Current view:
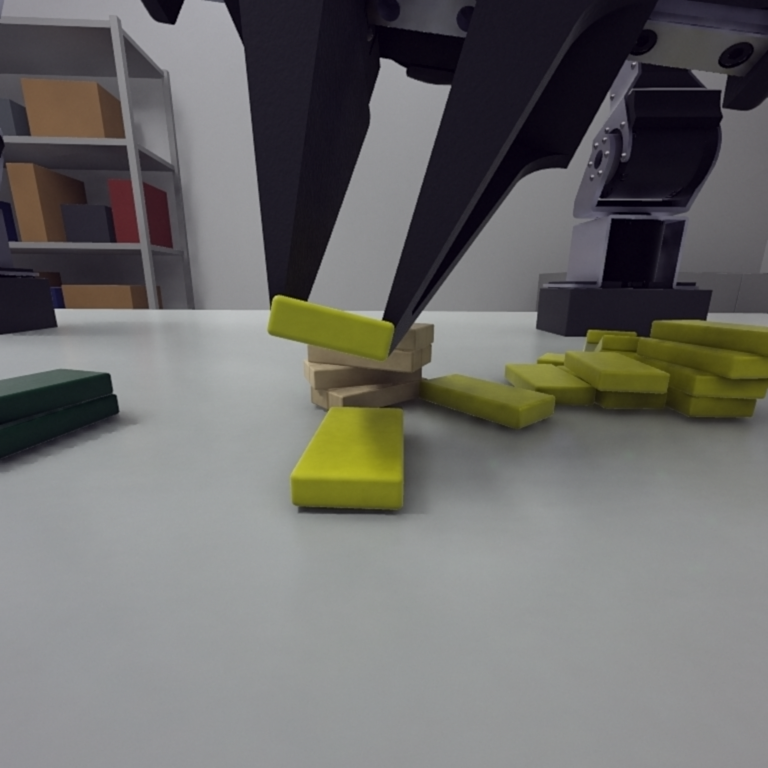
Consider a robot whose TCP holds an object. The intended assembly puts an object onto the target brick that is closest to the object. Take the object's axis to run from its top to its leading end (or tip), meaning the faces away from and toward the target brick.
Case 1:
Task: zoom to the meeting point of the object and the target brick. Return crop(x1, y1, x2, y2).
crop(180, 280, 440, 540)
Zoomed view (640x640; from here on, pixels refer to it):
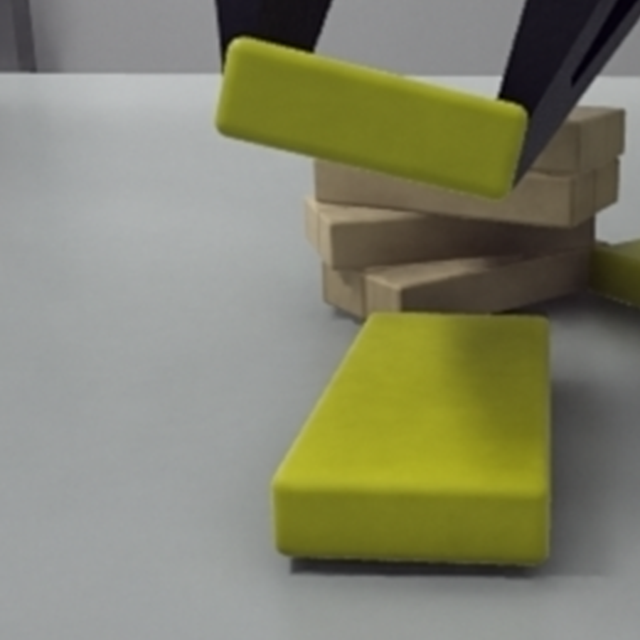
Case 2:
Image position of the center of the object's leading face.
[380, 157]
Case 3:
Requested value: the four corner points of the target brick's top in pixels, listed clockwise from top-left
[368, 310], [553, 315], [543, 486], [255, 474]
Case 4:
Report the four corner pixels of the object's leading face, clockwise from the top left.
[208, 134], [299, 126], [484, 170], [508, 205]
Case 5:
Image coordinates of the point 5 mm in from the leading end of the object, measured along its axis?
[392, 103]
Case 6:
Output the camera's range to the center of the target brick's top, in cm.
9.3 cm
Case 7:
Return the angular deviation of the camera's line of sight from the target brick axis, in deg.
69°
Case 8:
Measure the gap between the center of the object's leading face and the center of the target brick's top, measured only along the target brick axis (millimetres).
21.2 mm
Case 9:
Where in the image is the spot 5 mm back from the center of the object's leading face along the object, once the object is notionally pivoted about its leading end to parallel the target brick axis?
[379, 102]
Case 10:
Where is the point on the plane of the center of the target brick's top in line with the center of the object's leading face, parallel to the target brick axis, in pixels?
[385, 374]
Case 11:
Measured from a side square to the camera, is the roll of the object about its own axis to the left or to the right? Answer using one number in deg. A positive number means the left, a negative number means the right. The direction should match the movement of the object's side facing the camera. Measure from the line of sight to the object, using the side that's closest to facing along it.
3
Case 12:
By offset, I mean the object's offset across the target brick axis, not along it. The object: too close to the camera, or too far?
Too far
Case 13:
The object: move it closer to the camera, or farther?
Closer
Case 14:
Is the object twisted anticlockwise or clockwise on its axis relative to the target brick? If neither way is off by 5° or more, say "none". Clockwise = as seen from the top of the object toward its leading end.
anticlockwise
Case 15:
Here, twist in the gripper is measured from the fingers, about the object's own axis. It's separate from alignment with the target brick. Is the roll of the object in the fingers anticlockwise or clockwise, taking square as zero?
anticlockwise
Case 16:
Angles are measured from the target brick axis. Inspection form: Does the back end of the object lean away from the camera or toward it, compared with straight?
The back end leans 5° away from the camera.
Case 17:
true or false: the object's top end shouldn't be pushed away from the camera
true
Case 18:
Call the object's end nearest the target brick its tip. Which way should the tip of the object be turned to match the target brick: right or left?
Right
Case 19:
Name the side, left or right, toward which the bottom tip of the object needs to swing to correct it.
right
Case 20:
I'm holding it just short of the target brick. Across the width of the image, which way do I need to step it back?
To the right.
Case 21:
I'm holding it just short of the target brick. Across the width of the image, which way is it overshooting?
To the left.
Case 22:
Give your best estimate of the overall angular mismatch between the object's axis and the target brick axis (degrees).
15°
